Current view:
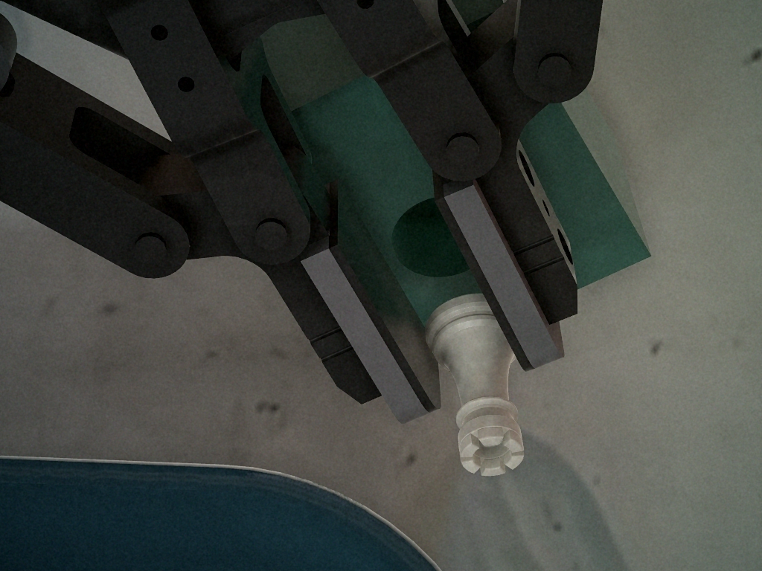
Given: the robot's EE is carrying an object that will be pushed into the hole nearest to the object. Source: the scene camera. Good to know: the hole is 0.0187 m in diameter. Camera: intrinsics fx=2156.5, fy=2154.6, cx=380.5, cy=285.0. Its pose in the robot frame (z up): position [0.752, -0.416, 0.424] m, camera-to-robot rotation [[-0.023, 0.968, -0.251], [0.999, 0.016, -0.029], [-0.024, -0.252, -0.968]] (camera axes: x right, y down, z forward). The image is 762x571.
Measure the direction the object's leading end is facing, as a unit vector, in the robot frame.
[-0.88, -0.10, -0.46]
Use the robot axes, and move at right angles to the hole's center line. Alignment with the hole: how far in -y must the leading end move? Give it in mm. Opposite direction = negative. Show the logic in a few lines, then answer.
Move right ≈ -2.3 mm, along [-0.20, 0.98, 0.06]
Move away from the camera ≈ -1.9 mm, along [0.54, 0.17, -0.82]
y: -2.3 × 0.98 + -1.9 × 0.17 = -2.6 mm
Final answer: 2.6
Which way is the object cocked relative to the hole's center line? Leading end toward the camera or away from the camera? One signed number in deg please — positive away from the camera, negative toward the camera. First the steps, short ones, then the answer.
If it were straight, the object would be seen about 42° from end-on
It's seen about 49° from end-on
Its tail end leans 49 - 42 = 7° away from the camera, so its leading end points toward the camera
Final answer: -7
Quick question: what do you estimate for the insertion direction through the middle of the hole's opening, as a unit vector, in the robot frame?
[-0.81, -0.14, -0.56]
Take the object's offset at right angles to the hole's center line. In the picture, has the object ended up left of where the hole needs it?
No
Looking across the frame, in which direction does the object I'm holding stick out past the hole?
To the right.
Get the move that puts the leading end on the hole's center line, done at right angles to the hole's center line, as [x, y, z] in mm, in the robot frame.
[-0.6, -2.6, 1.4]
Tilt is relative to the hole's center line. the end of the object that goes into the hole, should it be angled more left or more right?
left
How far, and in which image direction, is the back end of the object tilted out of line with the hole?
3° to the left
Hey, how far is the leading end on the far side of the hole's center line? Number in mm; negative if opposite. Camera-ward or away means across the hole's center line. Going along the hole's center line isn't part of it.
1.9
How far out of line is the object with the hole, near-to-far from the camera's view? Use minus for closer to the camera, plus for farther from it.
+1.9 mm
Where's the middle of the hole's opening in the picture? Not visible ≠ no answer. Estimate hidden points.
(443, 237)
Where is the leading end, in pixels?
(474, 324)
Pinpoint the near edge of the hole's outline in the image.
(435, 197)
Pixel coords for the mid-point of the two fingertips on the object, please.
(463, 330)
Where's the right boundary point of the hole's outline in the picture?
(495, 226)
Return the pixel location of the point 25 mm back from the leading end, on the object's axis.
(489, 438)
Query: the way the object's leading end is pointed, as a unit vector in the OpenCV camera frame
[-0.07, -0.74, 0.67]
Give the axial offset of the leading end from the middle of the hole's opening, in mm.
22.2 mm
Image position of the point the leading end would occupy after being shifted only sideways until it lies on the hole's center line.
(459, 318)
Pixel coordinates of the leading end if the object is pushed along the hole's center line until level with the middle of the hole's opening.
(457, 242)
